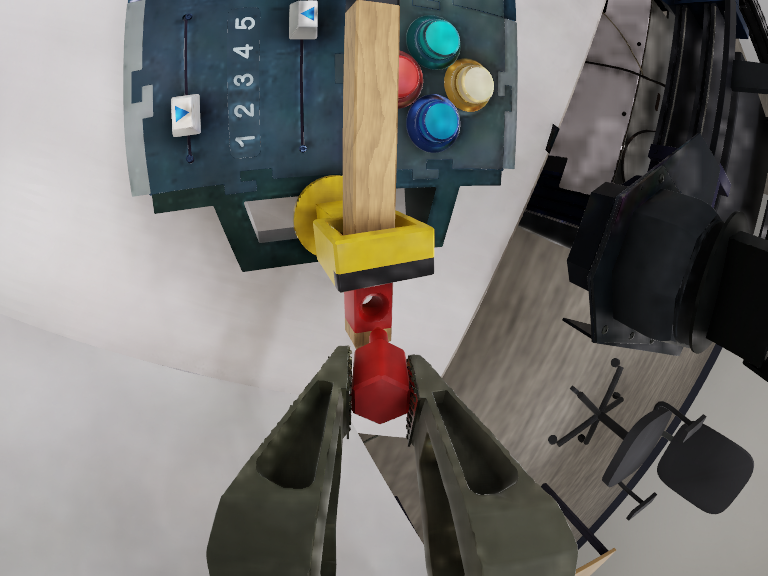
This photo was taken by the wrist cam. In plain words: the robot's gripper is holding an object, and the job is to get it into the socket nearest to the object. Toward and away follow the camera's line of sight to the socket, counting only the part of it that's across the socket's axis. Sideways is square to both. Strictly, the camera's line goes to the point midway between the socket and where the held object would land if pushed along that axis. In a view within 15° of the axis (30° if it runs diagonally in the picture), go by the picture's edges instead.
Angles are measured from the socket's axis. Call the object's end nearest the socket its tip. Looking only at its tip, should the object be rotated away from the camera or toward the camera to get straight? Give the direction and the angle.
Toward the camera, 11°
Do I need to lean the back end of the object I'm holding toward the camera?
No.
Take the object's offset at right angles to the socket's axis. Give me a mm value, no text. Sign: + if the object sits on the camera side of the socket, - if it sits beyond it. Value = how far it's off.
-7
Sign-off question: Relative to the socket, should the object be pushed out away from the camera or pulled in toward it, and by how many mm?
In toward the camera, 7 mm
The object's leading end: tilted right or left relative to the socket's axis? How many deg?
right, 16 deg
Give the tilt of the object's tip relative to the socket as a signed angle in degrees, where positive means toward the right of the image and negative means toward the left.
+16°
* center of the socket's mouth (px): (374, 307)
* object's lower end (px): (378, 330)
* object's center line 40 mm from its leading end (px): (380, 394)
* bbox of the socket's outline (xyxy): [360, 294, 387, 321]
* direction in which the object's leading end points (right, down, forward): [-0.03, -0.38, 0.92]
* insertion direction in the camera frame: [-0.35, -0.36, 0.86]
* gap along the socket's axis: 0.003 m
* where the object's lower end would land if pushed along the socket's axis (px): (375, 326)
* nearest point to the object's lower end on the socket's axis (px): (377, 311)
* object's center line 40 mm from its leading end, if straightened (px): (423, 389)
